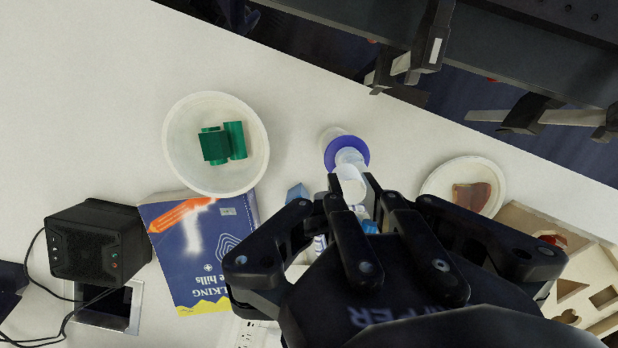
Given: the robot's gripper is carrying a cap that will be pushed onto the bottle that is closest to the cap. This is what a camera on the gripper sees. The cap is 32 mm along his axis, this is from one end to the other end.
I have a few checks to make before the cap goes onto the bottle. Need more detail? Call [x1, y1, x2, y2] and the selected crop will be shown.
[300, 120, 400, 220]
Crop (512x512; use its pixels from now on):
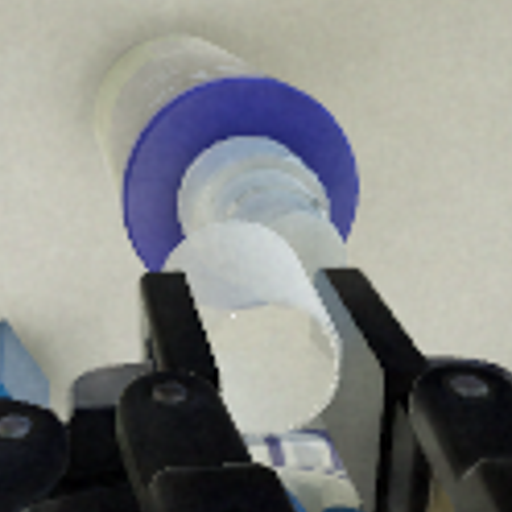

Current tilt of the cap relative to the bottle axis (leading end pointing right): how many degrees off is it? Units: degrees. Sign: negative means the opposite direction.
-1

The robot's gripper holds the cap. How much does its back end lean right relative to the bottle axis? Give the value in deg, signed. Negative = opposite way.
+1

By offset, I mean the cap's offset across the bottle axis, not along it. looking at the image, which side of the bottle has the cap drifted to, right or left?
left

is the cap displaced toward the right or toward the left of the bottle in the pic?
toward the left

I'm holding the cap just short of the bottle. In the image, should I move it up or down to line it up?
up

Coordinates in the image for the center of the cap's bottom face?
[230, 290]

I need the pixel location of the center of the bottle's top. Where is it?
[296, 262]

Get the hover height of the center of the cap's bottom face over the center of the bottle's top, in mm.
2.0

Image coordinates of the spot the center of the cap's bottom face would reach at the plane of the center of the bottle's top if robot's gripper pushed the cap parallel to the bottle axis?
[228, 286]
